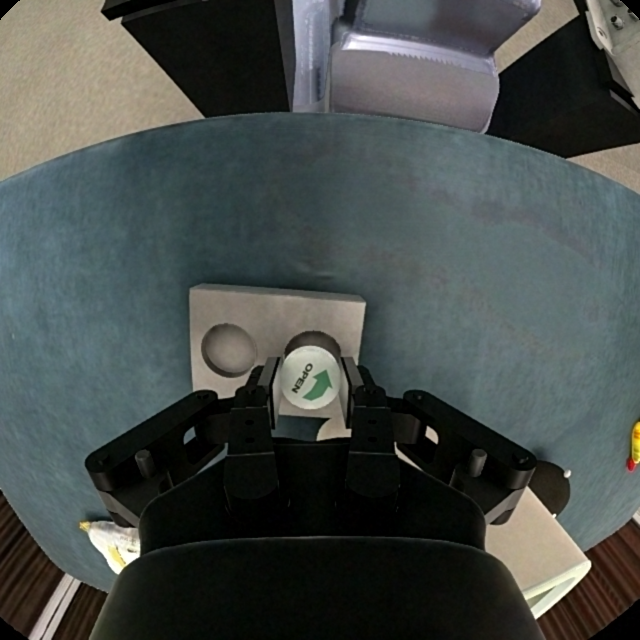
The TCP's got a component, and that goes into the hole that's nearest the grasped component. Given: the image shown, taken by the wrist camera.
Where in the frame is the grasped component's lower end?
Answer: [310, 374]
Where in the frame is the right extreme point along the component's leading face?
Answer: [339, 373]
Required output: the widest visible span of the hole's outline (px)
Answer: 59
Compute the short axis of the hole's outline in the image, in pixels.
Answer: 54
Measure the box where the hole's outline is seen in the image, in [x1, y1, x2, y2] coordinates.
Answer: [283, 330, 342, 385]
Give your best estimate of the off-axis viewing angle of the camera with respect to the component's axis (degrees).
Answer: 12
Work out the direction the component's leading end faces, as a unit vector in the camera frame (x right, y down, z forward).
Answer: [-0.04, -0.03, 1.00]
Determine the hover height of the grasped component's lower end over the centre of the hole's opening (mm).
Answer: 17.1
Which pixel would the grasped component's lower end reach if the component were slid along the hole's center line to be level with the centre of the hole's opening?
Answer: [310, 362]
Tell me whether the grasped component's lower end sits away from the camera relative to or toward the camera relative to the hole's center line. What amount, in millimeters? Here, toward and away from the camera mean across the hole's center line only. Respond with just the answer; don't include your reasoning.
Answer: 2.6 mm away
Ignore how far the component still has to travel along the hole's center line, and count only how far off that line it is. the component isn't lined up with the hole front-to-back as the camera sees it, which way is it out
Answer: back, away from the camera
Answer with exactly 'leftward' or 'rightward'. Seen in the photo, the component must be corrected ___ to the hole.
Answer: rightward
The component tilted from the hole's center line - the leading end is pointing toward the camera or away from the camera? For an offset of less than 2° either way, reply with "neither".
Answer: Away
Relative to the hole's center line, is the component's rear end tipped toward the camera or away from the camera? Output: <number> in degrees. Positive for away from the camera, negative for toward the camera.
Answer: -13
